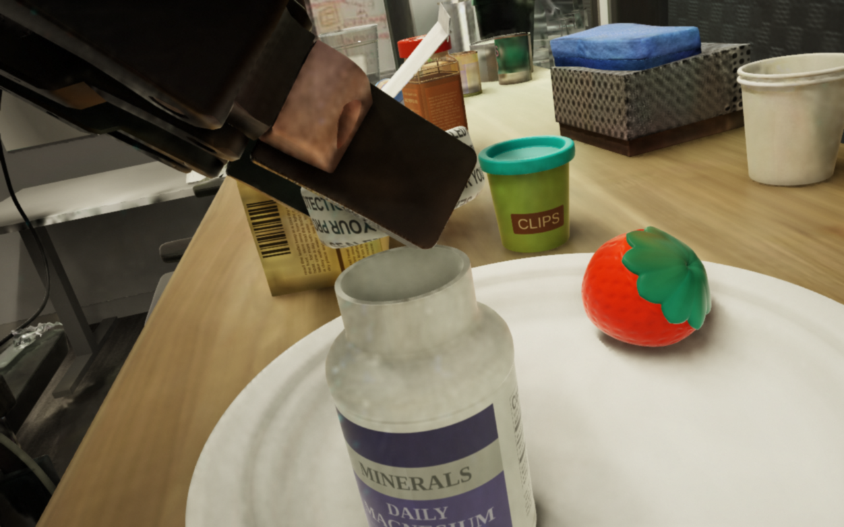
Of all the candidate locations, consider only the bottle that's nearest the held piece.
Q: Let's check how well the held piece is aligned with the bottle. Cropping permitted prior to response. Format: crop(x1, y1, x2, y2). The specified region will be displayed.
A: crop(230, 100, 520, 390)
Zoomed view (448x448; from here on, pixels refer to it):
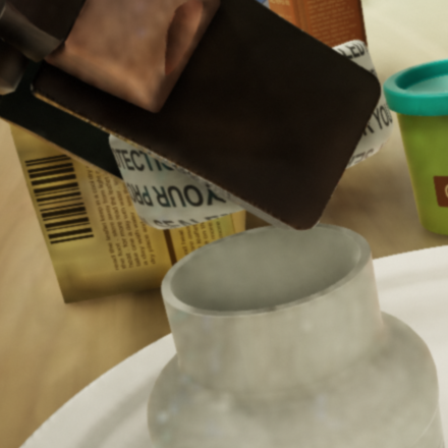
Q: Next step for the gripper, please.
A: Swing the held piece's top 9° right and 12° closer to the camera, pivoting on its bottom. Move the held piece 3.3 mm left and 2.0 mm closer to the camera. Then guide it straight on.
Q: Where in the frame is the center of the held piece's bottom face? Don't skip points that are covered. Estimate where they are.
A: (271, 183)
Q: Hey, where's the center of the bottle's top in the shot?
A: (264, 264)
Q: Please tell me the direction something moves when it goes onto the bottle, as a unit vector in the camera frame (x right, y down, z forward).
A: [0.17, 0.90, 0.39]
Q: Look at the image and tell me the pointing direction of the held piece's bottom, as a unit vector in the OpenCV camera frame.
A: [0.34, 0.92, 0.19]
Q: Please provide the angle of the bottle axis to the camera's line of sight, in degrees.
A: 67
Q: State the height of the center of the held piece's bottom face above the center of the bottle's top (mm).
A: 11.8
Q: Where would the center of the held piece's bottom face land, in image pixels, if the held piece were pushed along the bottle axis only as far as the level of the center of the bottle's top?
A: (285, 255)
